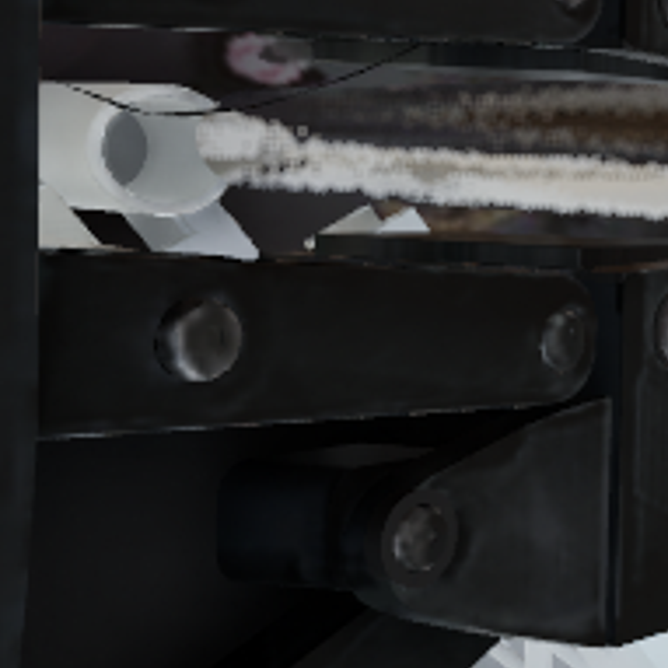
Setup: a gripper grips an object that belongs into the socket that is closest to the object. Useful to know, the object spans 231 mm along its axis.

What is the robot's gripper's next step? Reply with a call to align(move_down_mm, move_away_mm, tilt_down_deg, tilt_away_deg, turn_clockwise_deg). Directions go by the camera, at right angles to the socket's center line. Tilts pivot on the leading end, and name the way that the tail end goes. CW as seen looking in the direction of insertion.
align(2.4, -10.9, 0, 10, 0)
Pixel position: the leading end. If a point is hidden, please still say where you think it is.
(256, 139)
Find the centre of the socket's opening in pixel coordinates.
(165, 150)
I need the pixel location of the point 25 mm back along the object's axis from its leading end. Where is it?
(301, 140)
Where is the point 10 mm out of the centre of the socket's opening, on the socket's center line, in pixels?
(195, 151)
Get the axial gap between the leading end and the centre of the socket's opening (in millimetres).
3.2
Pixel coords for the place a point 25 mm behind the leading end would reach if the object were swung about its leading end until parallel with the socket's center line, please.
(334, 142)
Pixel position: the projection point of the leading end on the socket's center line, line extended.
(174, 150)
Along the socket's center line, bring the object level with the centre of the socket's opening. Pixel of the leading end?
(247, 138)
